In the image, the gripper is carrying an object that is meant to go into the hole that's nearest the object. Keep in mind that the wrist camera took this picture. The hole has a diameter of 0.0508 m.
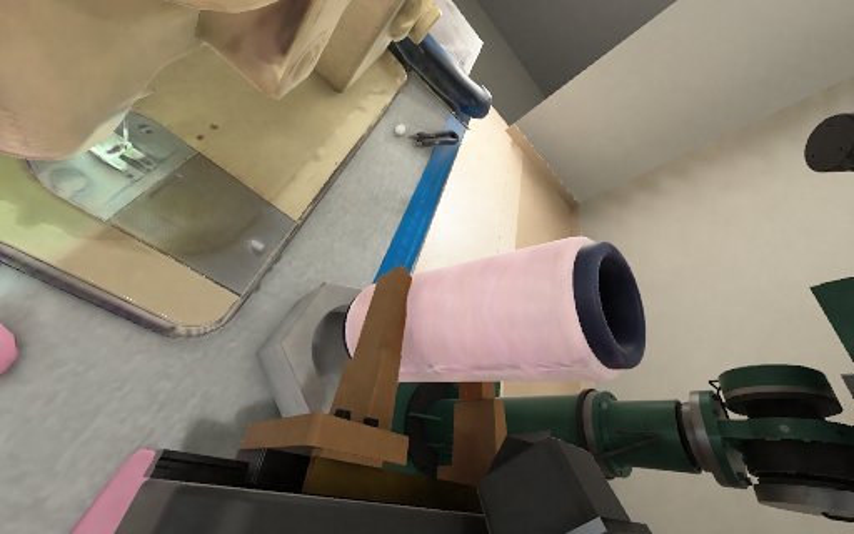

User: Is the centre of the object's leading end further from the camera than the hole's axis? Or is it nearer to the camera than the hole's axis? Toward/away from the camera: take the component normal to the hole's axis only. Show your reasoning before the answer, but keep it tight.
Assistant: Leading end at (383, 330), hole at (355, 347)
Gap along the axis ≈ 24.4 mm
Pushed straight in, it lands at (360, 338)
Its miss has a component of 6.4 px further from the camera
Scale that way ≈ 1.56 px/mm
Offset = 6.4 / 1.56 = 4.1 mm
So: further
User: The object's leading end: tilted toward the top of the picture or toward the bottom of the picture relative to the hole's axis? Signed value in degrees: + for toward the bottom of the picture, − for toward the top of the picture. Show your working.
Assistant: Leading end at (383, 330)
50 mm back along its center line: (448, 322)
If it were straight, that would be at (450, 308)
The difference has a component of 12.7 px toward the bottom of the picture
At about 2.46 px/mm, that's 12.7 / 2.46 = 5.2 mm
Its tail end leans asin(5.2 / 50) = 6° that way, so its leading end points toward the top of the picture
So: -6
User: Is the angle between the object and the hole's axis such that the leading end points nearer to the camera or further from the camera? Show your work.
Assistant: Leading end at (383, 330)
50 mm back along its center line: (448, 322)
If it were straight, that would be at (450, 308)
The difference has a component of 5.6 px nearer to the camera
At about 1.64 px/mm, that's 5.6 / 1.64 = 3.4 mm
Its tail end leans asin(3.4 / 50) = 4° that way, so its leading end points further from the camera
So: further
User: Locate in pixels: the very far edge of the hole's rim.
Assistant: (390, 336)
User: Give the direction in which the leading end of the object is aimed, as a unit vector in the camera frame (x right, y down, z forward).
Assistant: [-0.63, 0.21, 0.74]
